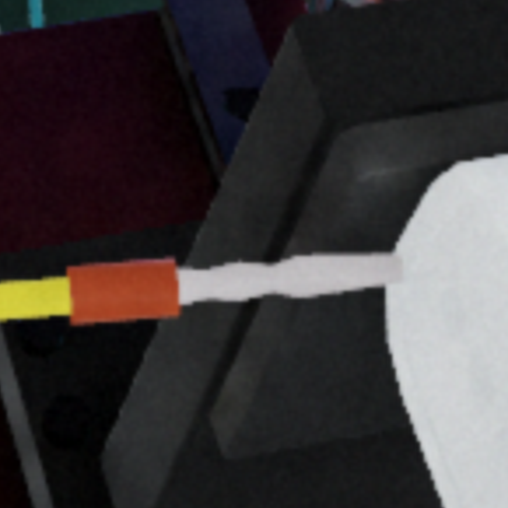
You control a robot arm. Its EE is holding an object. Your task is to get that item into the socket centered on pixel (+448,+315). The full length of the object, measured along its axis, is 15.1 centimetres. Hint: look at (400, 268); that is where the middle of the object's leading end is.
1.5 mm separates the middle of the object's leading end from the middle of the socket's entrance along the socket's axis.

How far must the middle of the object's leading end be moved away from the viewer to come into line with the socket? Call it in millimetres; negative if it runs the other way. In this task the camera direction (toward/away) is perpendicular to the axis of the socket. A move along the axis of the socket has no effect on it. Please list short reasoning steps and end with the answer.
Leading end at (400, 268), socket at (448, 315)
Gap along the axis ≈ 1.5 mm
Pushed straight in, it lands at (426, 263)
Its miss has a component of 12.0 px away from the viewer
Scale that way ≈ 7.82 px/mm
Offset = 12.0 / 7.82 = 1.5 mm
Final answer: -1.5
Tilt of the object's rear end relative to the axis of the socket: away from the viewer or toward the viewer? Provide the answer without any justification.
away
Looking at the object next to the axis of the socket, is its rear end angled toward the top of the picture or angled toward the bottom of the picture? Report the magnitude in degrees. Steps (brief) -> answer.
Leading end at (400, 268)
10 mm back along its center line: (212, 283)
If it were straight, that would be at (223, 298)
The difference has a component of 16.7 px toward the top of the picture
At about 18.94 px/mm, that's 16.7 / 18.94 = 0.9 mm
Its rear end leans asin(0.9 / 10) = 5° that way, so its leading end points toward the bottom of the picture
Final answer: up, 5°
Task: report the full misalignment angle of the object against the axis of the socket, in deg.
13°
